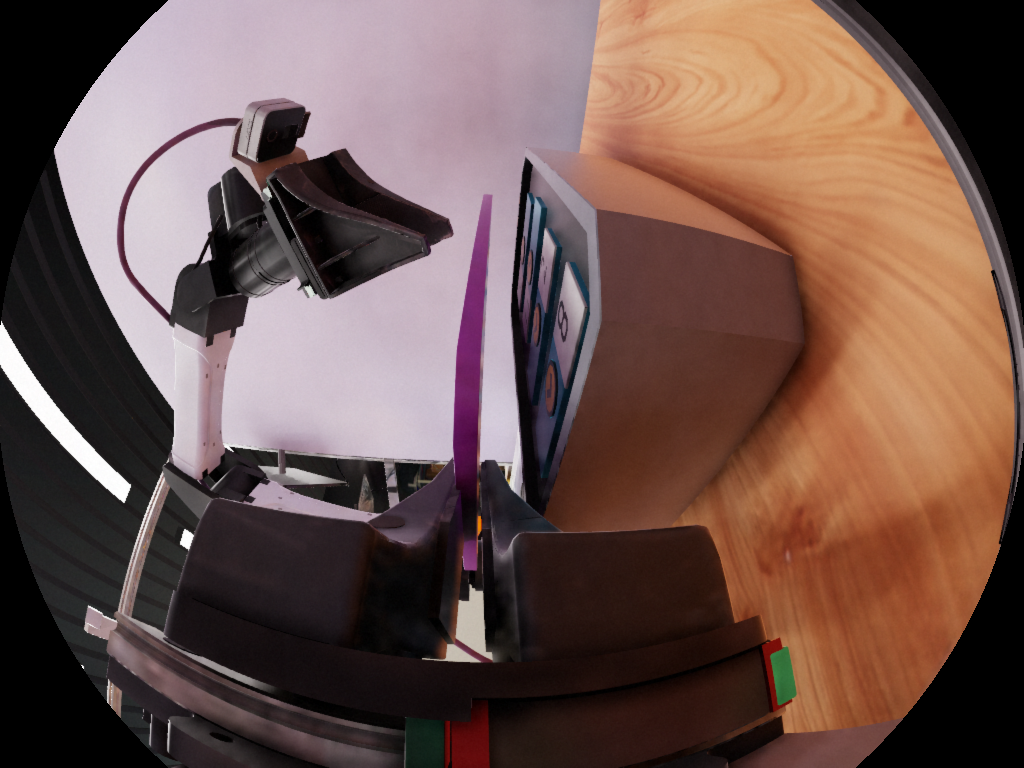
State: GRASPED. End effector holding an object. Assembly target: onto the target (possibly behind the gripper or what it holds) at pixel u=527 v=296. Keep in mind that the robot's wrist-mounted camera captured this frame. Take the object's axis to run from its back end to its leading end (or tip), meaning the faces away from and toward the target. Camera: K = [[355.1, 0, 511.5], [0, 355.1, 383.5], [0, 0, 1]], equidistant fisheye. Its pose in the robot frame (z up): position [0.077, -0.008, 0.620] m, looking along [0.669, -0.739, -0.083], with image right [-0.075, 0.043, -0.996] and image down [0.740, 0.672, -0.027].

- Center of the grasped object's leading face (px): (483, 351)
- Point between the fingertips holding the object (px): (472, 453)
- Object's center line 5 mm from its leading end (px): (474, 351)
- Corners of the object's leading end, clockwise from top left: (493, 189), (477, 579), (478, 399), (484, 340)
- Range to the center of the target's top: 17.2 cm
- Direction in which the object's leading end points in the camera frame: [1.00, 0.04, 0.08]
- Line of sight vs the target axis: 83.3°
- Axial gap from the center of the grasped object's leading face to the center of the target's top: 20.1 mm
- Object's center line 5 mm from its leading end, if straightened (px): (474, 351)
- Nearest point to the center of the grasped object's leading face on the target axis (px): (485, 294)
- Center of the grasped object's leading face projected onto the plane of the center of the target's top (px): (520, 352)

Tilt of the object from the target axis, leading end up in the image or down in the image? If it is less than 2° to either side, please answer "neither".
neither

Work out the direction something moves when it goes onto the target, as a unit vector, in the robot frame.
[0.00, 0.00, -1.00]

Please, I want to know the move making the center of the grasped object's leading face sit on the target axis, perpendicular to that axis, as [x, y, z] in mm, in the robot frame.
[-34.7, 0.6, 0.0]

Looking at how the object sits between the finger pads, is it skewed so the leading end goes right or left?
Right

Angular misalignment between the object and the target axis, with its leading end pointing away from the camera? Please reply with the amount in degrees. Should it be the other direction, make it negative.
-0.4

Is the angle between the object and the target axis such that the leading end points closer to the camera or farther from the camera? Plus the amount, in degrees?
0.4° closer

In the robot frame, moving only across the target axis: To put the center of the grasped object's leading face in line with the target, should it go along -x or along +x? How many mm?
34.7 mm -x

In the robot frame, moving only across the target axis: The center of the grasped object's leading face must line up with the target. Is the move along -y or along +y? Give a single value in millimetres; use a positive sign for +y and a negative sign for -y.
0.6

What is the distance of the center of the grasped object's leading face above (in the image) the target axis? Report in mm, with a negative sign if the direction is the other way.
-28.9

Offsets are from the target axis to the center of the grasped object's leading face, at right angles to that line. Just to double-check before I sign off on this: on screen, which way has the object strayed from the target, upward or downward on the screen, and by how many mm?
Downward, 28.9 mm

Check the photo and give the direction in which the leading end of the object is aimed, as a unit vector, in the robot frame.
[0.01, 0.01, -1.00]

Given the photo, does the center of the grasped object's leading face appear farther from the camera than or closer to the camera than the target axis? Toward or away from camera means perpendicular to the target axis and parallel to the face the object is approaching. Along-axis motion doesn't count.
Farther
